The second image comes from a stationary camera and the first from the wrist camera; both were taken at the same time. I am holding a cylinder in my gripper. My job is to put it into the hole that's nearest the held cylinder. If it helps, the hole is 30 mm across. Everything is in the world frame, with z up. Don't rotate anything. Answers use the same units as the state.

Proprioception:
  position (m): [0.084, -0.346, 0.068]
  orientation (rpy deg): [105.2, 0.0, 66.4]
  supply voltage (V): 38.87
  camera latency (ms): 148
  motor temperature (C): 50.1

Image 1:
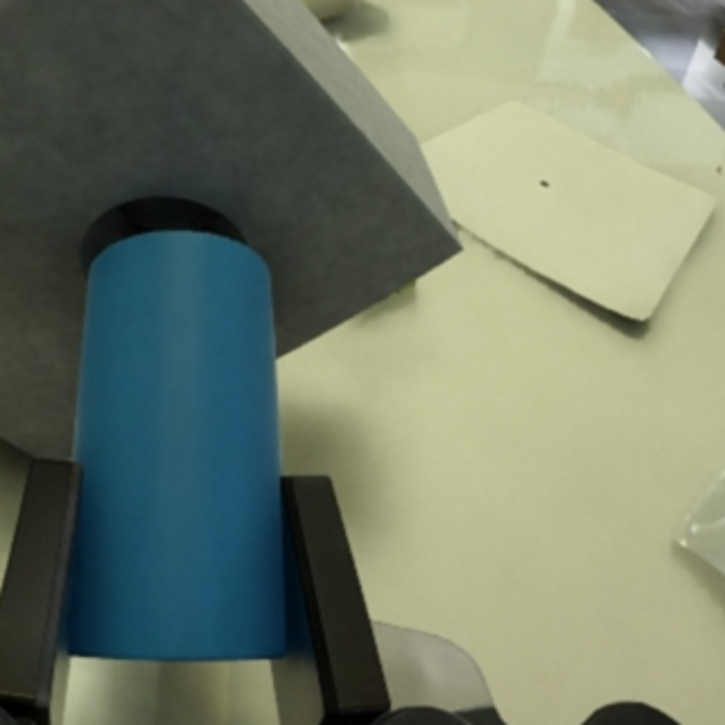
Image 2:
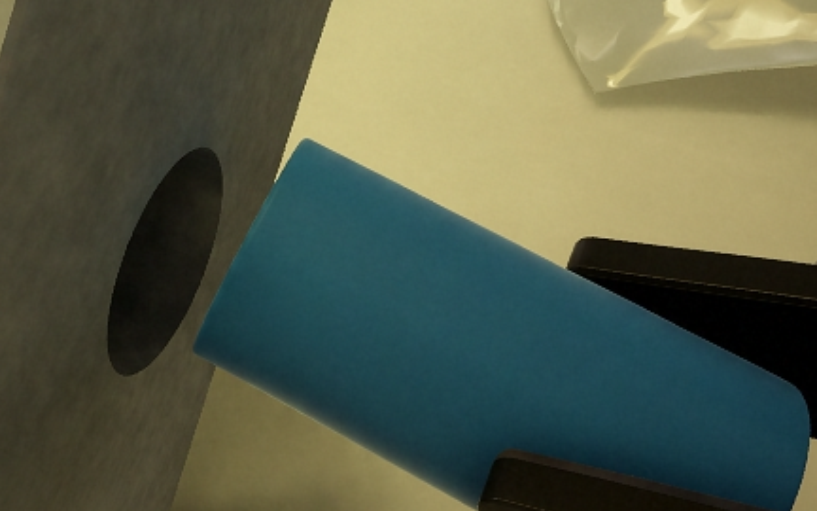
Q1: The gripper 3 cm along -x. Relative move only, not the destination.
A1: [-0.030, 0.000, 0.000]

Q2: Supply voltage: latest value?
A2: 38.87 V
